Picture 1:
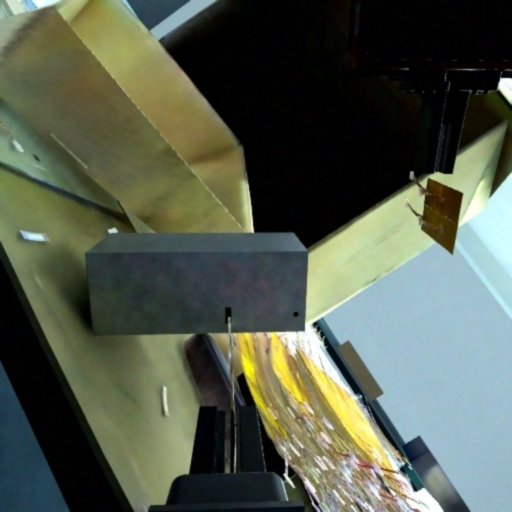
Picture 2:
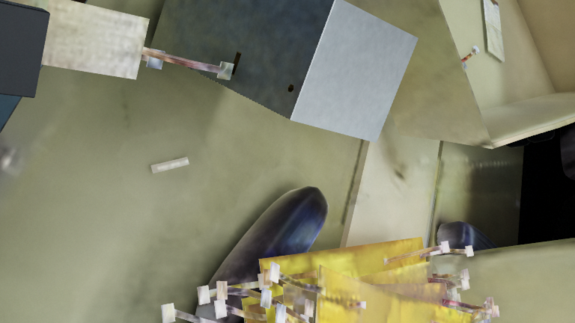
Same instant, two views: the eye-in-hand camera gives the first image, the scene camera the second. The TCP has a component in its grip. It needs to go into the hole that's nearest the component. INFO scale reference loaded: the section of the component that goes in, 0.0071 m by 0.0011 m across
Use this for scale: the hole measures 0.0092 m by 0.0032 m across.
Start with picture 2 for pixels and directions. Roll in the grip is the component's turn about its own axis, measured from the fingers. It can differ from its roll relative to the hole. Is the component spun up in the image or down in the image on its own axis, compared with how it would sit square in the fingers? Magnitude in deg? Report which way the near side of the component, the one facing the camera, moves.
0 deg
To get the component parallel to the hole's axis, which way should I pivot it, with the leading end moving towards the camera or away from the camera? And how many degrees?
0 deg
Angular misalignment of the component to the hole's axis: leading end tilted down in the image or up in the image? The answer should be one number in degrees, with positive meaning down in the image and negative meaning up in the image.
-4
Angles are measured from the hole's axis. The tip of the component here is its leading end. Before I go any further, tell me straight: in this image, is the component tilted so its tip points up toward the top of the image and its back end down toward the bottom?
Yes
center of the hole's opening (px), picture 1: (228, 315)
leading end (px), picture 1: (229, 322)
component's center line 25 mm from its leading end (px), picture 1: (230, 346)
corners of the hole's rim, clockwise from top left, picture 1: (225, 307), (231, 307), (231, 323), (225, 323)
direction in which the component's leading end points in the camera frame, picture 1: [-0.07, -0.33, 0.94]
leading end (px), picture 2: (231, 72)
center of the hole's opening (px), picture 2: (235, 63)
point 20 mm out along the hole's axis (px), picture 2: (196, 50)
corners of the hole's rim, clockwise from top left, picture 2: (237, 52), (241, 54), (233, 74), (229, 72)
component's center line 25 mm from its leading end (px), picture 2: (180, 61)
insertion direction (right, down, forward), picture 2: [0.72, 0.14, 0.68]
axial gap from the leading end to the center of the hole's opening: 0.9 mm
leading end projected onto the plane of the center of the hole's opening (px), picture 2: (233, 72)
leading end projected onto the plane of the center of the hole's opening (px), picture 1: (229, 321)
